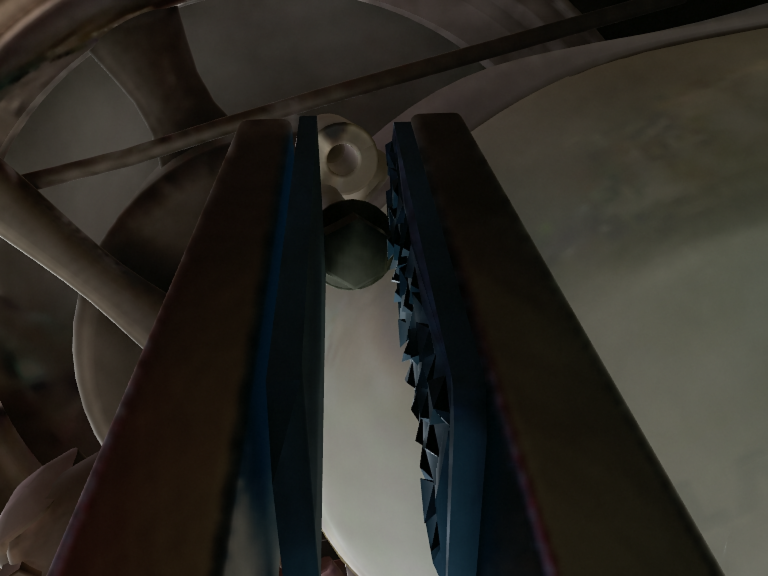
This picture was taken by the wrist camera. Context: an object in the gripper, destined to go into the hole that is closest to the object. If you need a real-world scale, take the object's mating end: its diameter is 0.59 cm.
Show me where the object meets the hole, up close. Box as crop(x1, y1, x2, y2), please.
crop(200, 110, 360, 270)
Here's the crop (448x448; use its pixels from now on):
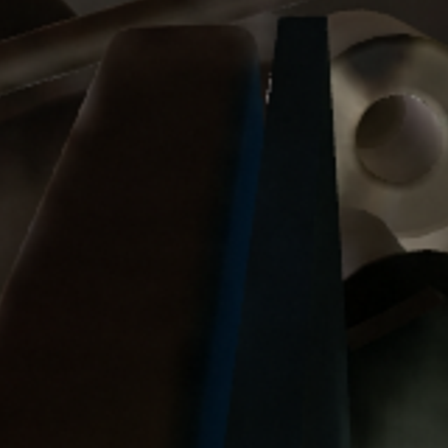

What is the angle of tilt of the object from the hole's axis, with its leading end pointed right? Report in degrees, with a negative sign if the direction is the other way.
0

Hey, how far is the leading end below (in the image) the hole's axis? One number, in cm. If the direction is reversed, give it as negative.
0.35

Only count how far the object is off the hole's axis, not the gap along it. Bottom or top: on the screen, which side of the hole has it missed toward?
bottom

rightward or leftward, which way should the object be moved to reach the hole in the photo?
rightward

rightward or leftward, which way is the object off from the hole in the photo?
leftward
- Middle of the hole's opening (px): [399, 139]
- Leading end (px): [348, 254]
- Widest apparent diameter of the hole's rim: 89 px
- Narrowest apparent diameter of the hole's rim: 87 px
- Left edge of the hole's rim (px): [355, 140]
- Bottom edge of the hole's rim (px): [400, 183]
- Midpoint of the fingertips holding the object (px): [430, 237]
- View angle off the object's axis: 11°
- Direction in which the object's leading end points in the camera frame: [-0.17, -0.28, 0.95]

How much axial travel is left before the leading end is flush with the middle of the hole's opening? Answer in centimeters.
Unclear from nearly end-on: probably 1.40 to 3.20 cm. A side view would settle it.
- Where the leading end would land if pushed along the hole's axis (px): [309, 189]
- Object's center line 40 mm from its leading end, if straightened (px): [442, 411]
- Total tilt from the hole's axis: 0°
